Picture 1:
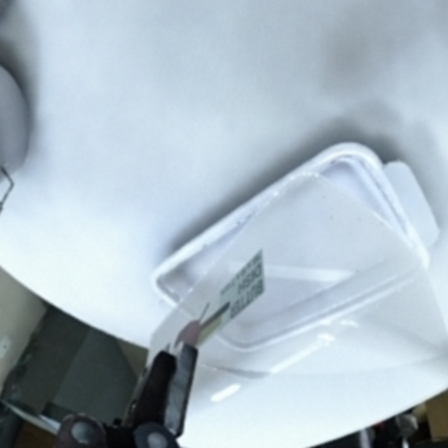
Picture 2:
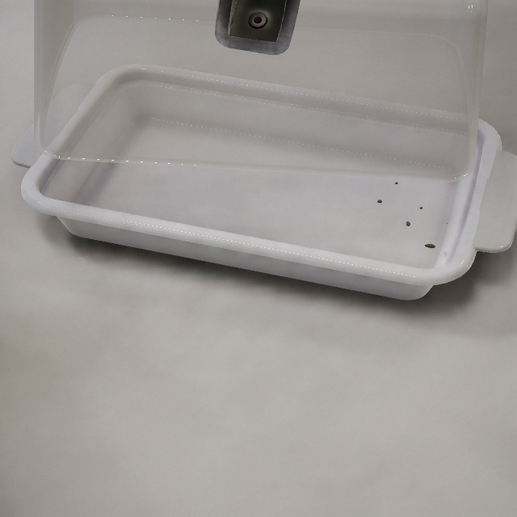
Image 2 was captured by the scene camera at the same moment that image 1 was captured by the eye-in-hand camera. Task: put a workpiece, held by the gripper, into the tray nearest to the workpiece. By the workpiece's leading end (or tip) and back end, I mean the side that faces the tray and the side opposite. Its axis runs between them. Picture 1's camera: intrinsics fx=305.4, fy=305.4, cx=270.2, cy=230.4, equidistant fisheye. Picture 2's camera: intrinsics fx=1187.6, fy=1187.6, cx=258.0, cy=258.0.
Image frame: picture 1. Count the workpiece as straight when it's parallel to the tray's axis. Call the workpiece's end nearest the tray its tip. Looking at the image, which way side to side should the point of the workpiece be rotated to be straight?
Right
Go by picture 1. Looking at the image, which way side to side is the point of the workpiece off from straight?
Left
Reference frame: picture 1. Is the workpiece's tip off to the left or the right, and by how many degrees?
The left, 4.3°
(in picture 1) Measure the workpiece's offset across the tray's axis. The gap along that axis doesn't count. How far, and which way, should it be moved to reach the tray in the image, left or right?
4.4 mm right
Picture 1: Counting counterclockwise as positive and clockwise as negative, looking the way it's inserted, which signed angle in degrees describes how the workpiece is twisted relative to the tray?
13.8°
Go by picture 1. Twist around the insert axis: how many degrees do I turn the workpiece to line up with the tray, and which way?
13.8°, clockwise
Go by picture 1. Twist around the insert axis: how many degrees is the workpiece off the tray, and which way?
13.8°, counterclockwise
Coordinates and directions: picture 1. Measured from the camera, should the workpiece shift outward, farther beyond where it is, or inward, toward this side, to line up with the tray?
Inward
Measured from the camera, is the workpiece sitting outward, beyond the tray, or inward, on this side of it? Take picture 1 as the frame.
Outward
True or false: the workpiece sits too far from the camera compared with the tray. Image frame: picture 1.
True
